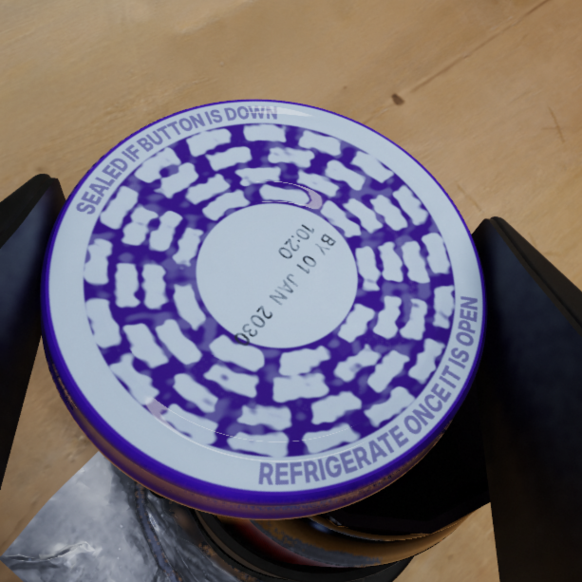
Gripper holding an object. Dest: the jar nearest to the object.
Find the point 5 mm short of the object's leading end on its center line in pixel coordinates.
(276,278)

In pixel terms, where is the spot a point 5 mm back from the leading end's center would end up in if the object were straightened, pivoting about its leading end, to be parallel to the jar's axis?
(276,282)

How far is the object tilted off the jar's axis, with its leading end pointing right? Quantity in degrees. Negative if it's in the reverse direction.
0

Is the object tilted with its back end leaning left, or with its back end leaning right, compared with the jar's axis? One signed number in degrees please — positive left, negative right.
0

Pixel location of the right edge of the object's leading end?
(475,307)

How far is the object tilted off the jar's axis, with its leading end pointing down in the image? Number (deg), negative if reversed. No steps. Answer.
7

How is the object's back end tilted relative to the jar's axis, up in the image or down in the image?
Up

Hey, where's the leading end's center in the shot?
(272,292)

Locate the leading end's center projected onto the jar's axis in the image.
(437,328)

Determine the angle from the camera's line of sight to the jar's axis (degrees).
20°

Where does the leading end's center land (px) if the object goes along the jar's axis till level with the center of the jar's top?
(258,333)

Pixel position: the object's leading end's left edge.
(45,276)

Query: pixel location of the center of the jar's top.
(398,362)

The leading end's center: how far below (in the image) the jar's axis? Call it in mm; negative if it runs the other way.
-4.0

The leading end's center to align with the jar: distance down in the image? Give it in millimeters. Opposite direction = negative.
4.0

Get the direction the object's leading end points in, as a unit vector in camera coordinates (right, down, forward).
[-0.22, 0.52, 0.83]
